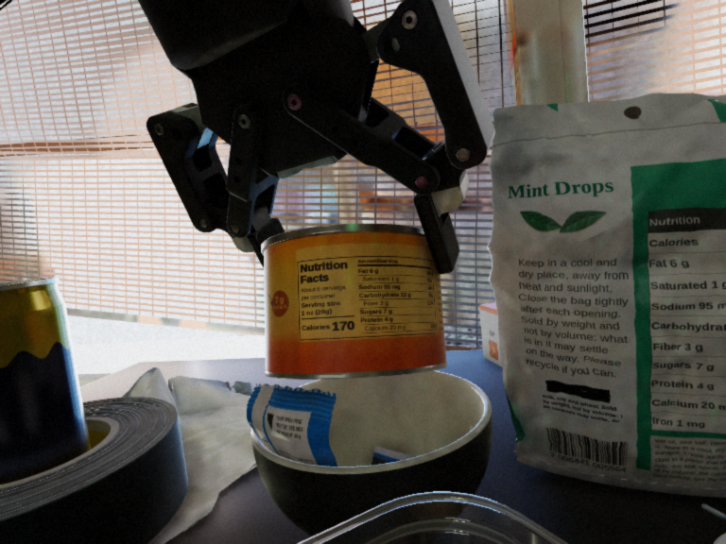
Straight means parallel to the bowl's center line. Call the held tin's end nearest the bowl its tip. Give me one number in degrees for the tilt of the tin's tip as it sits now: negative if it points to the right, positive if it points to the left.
+4°
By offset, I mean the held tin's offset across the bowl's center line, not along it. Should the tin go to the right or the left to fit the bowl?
It should go to the right.
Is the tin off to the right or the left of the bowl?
It's off to the left.
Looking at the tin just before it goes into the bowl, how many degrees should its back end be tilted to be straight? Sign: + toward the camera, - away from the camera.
+13°
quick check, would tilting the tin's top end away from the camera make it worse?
yes
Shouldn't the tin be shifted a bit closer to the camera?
No
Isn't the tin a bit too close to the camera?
Yes
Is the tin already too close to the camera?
Yes
